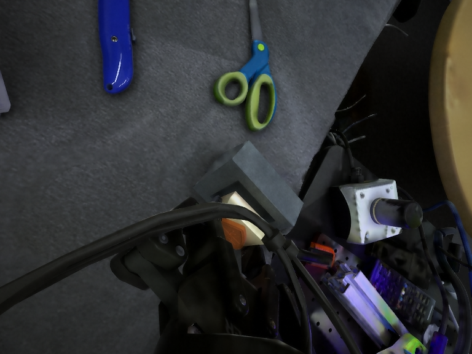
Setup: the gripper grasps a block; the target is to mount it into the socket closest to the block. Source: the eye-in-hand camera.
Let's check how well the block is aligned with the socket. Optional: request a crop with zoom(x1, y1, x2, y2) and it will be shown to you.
zoom(160, 120, 300, 260)
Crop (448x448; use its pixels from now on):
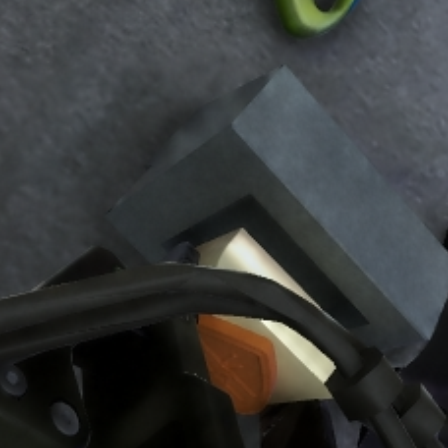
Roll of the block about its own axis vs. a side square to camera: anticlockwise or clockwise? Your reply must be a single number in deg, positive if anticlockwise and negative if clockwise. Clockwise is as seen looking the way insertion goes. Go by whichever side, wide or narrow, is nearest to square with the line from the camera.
-27
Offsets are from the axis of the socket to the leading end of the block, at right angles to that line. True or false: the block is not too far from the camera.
False
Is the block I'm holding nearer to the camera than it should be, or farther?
It's farther than it should be.
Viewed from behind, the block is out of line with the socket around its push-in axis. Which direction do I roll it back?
Counterclockwise
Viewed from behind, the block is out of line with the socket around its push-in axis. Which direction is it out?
Clockwise
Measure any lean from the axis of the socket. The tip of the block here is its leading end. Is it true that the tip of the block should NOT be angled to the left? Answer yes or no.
yes
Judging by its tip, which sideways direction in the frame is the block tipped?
Left
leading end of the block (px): (246, 305)
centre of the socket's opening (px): (258, 281)
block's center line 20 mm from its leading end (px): (217, 357)
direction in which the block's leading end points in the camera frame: [0.42, -0.64, 0.64]
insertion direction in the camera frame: [0.48, -0.60, 0.64]
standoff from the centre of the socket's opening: 7.1 mm
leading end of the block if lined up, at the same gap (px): (247, 297)
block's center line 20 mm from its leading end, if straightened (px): (213, 355)
